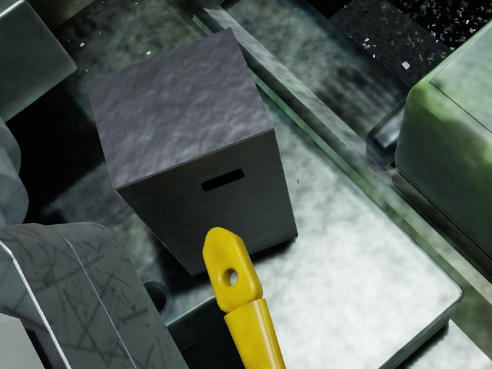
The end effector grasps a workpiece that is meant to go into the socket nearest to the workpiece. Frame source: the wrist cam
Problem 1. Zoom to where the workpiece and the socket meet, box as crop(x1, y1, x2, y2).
crop(130, 99, 400, 369)
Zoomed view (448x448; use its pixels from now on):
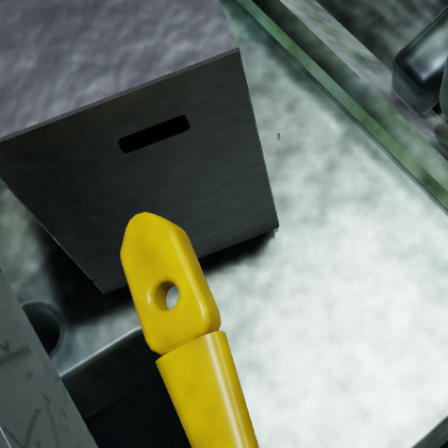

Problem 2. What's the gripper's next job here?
Turn the workpiece 19° clockwise, as seen from its rear end. Move the workpiece 7.3 mm right and 1.5 mm closer to the camera. Then slide it straight in.

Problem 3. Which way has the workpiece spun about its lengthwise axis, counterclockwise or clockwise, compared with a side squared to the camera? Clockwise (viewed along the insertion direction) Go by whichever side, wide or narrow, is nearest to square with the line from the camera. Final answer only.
counterclockwise
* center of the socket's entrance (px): [154, 134]
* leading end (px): [142, 216]
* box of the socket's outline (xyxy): [115, 113, 191, 154]
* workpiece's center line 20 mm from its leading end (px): [177, 311]
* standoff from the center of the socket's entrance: 15.0 mm
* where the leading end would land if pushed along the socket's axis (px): [120, 149]
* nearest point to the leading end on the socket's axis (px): [178, 200]
